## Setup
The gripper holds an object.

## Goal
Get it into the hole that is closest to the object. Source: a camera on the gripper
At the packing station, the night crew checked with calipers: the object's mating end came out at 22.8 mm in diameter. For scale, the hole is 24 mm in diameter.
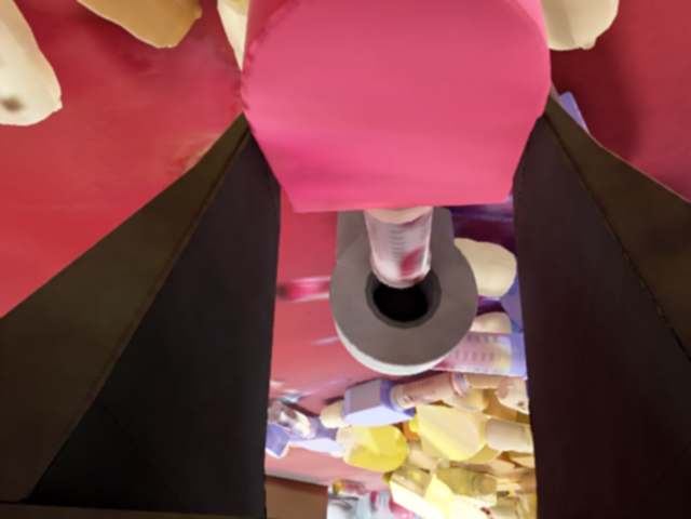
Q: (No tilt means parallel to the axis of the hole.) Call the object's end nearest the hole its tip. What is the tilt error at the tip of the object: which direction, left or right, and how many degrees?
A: Right, 5°
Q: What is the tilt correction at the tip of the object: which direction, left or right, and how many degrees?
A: Left, 5°
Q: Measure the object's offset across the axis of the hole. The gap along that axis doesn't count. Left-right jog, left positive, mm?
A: -4 mm
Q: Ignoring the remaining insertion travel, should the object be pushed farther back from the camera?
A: No.
